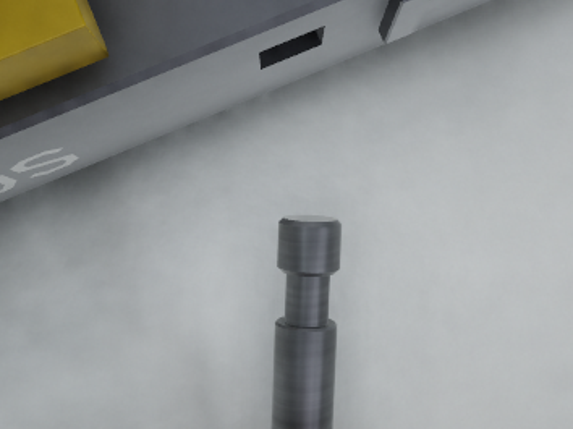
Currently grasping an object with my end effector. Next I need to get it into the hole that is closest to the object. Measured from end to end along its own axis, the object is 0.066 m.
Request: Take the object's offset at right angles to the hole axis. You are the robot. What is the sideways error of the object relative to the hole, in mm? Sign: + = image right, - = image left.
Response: -6.4 mm

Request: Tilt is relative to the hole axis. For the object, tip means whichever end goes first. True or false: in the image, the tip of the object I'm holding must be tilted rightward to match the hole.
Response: False

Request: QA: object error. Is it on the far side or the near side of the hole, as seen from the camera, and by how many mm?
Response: Near side, 8.4 mm

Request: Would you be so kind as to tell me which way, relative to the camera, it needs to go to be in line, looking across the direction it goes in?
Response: Away from the camera

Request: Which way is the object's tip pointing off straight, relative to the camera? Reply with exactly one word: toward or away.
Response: toward

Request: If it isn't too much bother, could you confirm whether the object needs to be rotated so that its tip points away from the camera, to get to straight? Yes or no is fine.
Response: Yes
